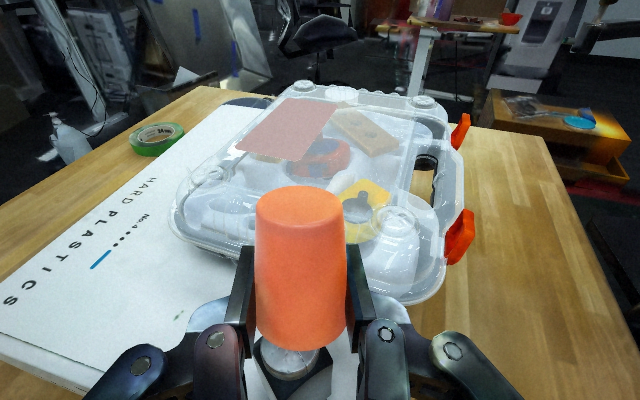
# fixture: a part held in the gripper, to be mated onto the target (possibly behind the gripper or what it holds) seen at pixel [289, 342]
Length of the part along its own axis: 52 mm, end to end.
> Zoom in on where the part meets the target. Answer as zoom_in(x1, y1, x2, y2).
zoom_in(170, 160, 400, 390)
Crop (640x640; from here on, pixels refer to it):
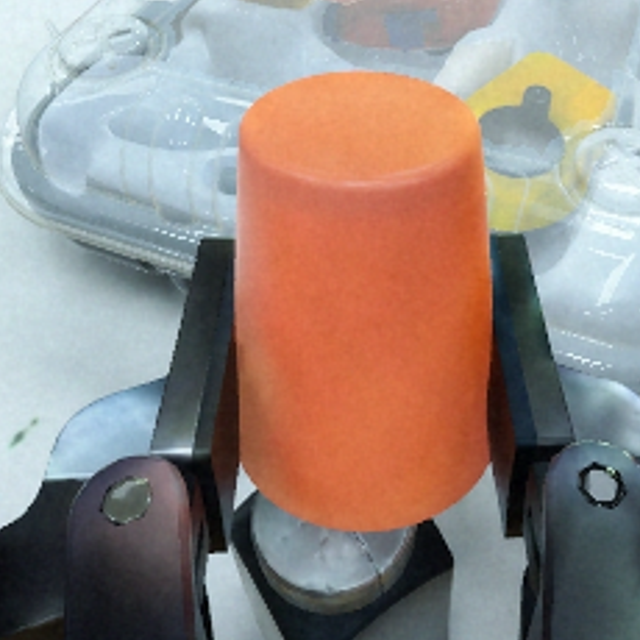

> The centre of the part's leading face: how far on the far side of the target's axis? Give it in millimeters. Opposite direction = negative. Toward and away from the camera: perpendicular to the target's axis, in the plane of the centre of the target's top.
-2.5

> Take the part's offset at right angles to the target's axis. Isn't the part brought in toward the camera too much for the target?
Yes

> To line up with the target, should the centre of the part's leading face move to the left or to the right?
left

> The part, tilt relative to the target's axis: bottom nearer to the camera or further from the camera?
nearer

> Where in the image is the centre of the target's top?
(331,507)

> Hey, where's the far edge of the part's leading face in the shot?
(352,323)

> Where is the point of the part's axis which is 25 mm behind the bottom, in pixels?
(363,287)

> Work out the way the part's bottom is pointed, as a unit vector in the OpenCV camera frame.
[-0.01, 0.88, 0.47]

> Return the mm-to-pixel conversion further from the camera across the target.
5.5

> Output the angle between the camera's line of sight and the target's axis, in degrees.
23°

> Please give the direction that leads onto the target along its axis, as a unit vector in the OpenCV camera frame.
[-0.01, 0.74, 0.67]

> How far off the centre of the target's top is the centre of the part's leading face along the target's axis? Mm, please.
36.9 mm

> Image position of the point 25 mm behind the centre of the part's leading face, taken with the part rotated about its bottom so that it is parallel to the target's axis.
(360,321)

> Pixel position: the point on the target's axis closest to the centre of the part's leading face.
(316,407)

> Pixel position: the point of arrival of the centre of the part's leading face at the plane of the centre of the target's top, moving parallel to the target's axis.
(373,514)
